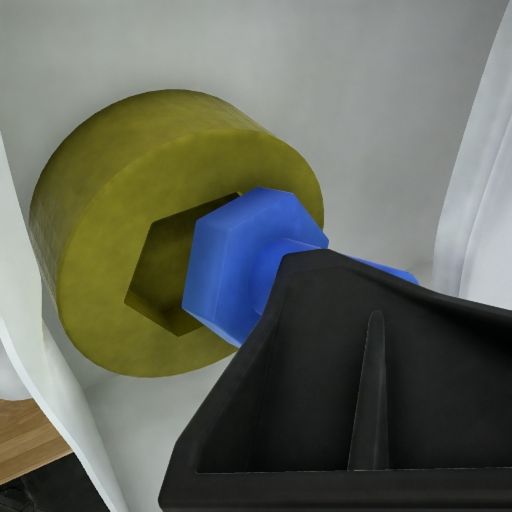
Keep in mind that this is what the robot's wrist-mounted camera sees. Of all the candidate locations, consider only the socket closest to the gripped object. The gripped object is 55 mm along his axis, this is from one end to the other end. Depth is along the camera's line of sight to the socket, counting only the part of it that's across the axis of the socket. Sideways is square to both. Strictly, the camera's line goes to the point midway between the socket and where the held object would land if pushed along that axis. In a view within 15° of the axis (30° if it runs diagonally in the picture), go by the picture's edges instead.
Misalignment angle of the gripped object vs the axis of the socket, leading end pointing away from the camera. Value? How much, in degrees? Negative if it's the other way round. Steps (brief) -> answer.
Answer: Leading end at (242, 265)
10 mm back along its center line: (266, 273)
If it were straight, that would be at (259, 284)
The difference has a component of 2.1 px closer to the camera
At about 2.24 px/mm, that's 2.1 / 2.24 = 0.9 mm
Its rear end leans asin(0.9 / 10) = 5° that way, so its leading end points farther from the camera
Answer: 5

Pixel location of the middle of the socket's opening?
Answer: (207, 268)

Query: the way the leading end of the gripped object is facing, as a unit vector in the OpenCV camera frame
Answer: [-0.69, -0.22, 0.69]

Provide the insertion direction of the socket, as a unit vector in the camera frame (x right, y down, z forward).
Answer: [-0.51, -0.53, 0.68]

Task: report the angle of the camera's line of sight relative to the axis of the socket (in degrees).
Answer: 45

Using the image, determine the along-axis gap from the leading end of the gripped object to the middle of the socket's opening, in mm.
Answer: 8.2

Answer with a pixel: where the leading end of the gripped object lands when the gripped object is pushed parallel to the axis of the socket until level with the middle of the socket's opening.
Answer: (230, 251)
